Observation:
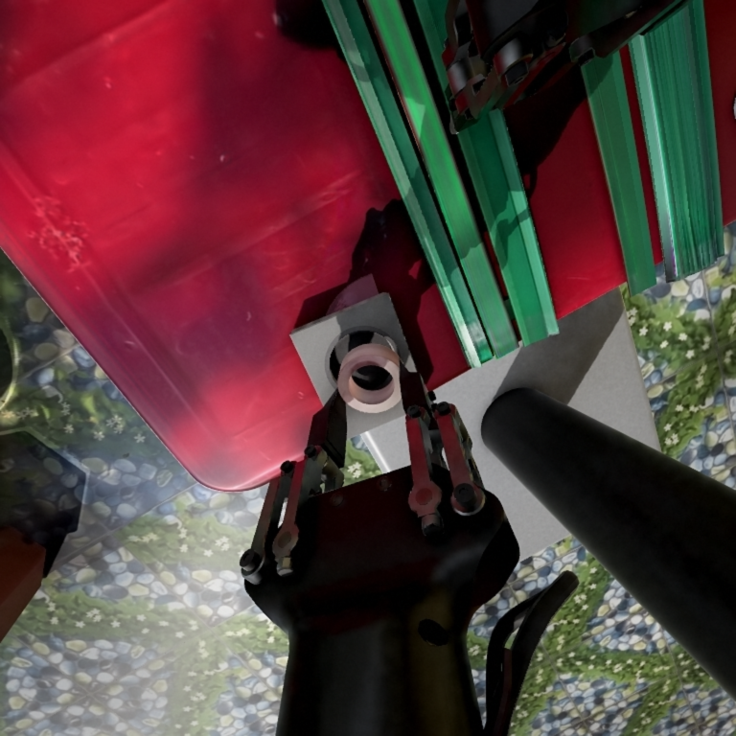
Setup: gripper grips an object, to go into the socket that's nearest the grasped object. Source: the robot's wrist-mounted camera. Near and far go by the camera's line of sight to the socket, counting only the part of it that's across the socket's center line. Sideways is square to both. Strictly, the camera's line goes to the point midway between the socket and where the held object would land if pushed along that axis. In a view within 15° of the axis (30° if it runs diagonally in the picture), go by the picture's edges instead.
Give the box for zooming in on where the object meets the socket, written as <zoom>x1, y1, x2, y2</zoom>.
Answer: <zoom>290, 300, 450, 460</zoom>
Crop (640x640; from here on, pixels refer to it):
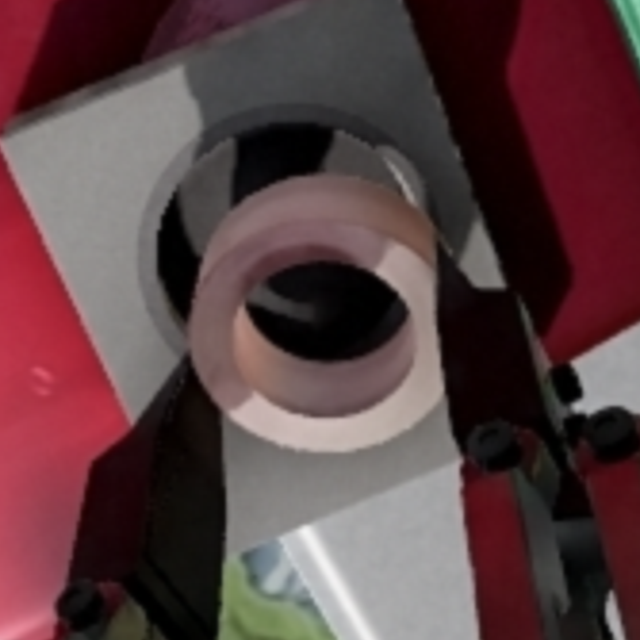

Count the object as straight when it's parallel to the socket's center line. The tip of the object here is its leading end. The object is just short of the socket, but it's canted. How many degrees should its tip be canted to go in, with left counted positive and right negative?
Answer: +14°

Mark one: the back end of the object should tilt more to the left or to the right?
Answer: right

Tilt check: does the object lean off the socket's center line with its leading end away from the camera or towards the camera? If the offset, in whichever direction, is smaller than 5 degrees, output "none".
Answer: Towards

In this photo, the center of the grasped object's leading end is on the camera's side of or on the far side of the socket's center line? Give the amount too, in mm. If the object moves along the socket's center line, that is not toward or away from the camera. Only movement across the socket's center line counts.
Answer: 5.8 mm to the far side

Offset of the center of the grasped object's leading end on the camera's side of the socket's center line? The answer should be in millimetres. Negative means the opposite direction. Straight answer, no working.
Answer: -5.8

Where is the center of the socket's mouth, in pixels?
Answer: [292, 256]

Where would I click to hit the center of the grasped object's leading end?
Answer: [327, 289]

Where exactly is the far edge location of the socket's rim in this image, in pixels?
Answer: [347, 370]

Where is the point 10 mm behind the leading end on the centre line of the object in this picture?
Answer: [325, 320]

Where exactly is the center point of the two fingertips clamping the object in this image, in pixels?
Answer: [322, 294]

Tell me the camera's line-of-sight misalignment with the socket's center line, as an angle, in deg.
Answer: 16

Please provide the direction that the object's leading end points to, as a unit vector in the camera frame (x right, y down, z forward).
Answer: [0.03, -0.48, 0.88]

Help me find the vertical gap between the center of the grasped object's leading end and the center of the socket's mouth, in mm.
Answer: 6.8

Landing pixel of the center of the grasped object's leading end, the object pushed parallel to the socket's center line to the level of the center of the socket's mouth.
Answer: [321, 278]

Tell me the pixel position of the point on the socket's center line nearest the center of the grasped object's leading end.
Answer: [296, 266]
